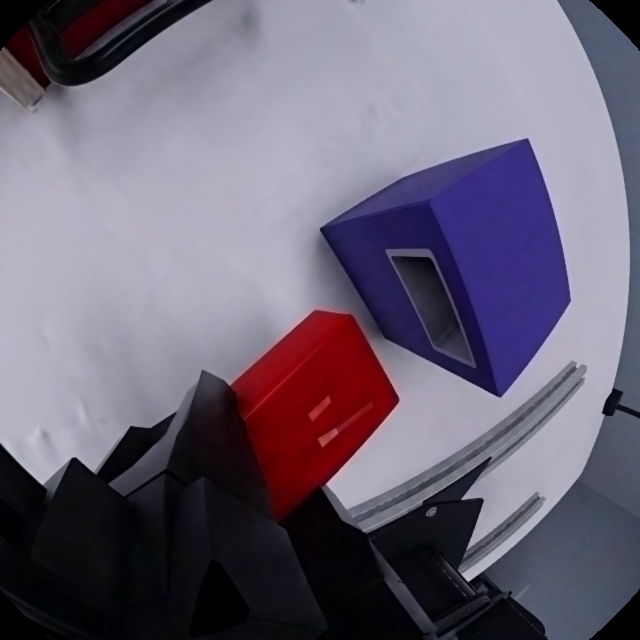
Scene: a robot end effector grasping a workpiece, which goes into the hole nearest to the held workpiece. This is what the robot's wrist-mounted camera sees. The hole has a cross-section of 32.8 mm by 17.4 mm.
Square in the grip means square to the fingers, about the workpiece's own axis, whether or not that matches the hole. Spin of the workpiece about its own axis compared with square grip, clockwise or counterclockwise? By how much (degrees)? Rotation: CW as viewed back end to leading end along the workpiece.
1 degree clockwise
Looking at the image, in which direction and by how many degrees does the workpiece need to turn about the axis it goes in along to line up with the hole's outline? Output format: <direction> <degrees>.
counterclockwise 4
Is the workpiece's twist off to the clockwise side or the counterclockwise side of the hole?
clockwise
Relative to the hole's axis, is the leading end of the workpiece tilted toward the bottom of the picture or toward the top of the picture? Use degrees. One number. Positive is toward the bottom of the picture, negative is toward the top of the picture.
-7
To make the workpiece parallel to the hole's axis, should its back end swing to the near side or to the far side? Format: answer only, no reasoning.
far side
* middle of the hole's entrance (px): [433, 309]
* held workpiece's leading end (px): [361, 355]
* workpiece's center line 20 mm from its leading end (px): [303, 412]
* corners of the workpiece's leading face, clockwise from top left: [317, 305], [355, 310], [402, 400], [365, 386]
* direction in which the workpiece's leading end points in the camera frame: [0.70, -0.61, 0.37]
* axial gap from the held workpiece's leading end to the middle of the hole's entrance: 23.1 mm
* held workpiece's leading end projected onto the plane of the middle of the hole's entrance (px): [426, 300]
